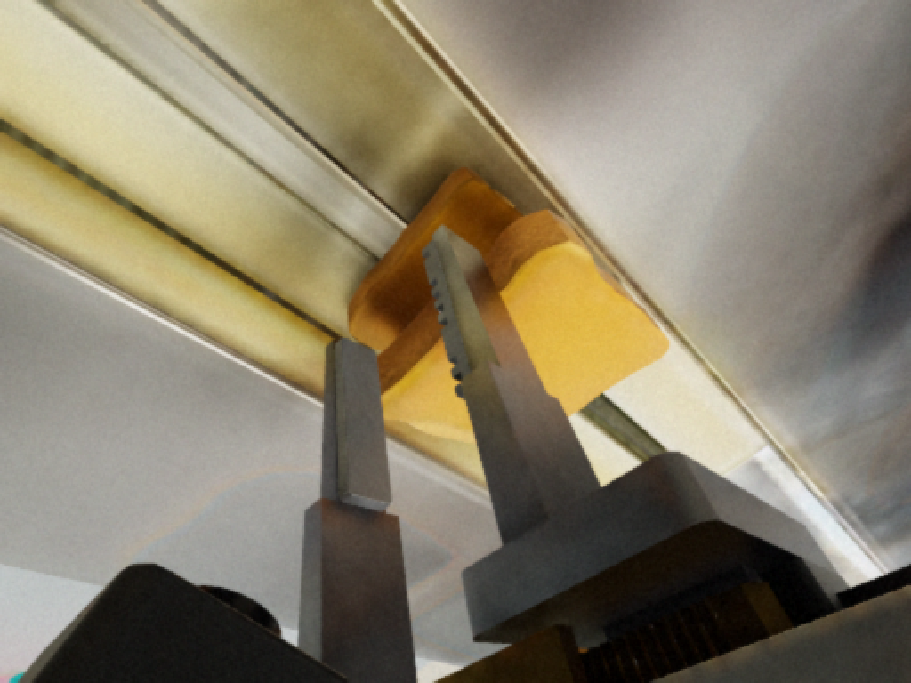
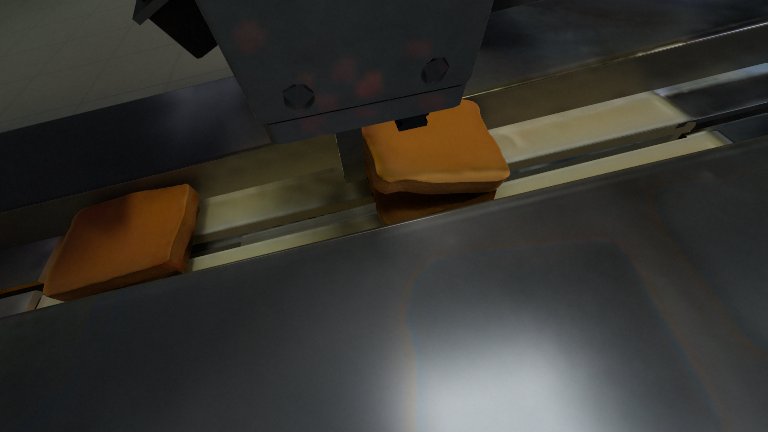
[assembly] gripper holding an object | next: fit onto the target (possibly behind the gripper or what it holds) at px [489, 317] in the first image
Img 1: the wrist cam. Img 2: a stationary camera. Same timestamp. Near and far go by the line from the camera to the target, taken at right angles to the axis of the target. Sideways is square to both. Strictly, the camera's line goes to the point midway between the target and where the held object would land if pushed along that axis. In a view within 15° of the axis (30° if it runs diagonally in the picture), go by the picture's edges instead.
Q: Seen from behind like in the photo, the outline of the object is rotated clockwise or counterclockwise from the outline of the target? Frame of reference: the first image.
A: clockwise

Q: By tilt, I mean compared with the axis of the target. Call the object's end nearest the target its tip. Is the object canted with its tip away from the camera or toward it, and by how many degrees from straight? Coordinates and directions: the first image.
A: Tip toward the camera, 19°

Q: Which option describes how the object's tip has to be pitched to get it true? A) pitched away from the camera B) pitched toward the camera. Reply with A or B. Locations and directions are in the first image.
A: A

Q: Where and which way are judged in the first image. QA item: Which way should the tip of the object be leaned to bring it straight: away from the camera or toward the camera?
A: The tip should be leaned 19° away from the camera.

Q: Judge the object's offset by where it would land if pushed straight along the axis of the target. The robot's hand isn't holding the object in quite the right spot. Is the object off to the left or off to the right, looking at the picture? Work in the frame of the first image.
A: It's off to the right.

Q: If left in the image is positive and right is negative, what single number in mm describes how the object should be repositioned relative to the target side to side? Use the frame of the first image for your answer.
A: +3.6 mm
